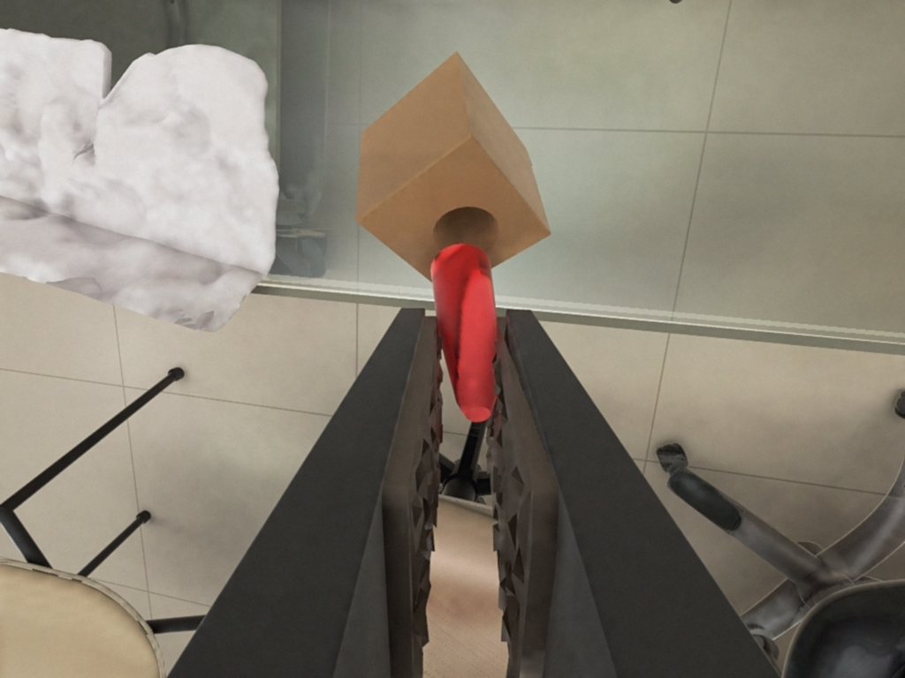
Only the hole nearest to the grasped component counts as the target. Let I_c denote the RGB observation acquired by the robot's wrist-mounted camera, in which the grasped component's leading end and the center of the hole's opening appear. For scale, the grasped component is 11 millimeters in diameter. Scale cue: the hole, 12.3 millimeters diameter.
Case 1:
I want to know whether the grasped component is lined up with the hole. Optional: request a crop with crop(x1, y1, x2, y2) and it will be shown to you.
crop(330, 90, 720, 480)
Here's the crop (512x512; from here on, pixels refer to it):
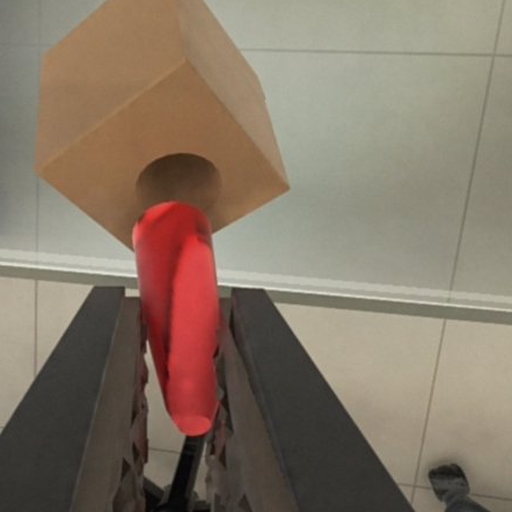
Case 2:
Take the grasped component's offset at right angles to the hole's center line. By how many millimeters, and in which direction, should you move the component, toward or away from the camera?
3.0 mm toward the camera
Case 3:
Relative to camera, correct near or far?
Near
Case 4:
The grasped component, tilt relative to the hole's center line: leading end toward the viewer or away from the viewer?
Away
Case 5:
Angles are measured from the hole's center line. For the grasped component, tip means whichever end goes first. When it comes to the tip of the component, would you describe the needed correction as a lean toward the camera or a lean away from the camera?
Toward
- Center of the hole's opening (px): (178, 188)
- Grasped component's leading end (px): (172, 235)
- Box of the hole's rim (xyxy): [134, 152, 222, 221]
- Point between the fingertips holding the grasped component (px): (177, 384)
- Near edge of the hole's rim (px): (174, 153)
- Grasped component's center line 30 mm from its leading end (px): (192, 408)
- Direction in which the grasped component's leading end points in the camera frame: [-0.06, -0.72, 0.70]
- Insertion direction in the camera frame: [-0.07, -0.80, 0.59]
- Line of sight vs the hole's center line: 41°
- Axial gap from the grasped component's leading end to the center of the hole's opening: 5.9 mm
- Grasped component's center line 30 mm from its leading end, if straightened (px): (194, 428)
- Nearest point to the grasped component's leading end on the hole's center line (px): (182, 217)
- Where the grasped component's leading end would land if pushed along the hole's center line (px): (168, 206)
